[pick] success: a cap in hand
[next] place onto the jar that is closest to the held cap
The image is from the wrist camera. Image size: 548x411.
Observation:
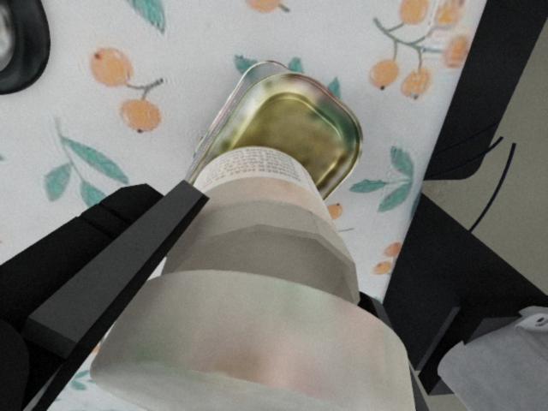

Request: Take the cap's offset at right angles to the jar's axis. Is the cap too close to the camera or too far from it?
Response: Too close
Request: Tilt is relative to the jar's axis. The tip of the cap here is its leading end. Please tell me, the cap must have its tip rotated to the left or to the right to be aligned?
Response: To the left.
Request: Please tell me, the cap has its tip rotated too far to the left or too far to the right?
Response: Too far to the right.
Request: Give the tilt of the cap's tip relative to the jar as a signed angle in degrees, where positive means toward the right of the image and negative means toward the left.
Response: +15°
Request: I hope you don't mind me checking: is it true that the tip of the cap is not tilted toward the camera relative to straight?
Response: No
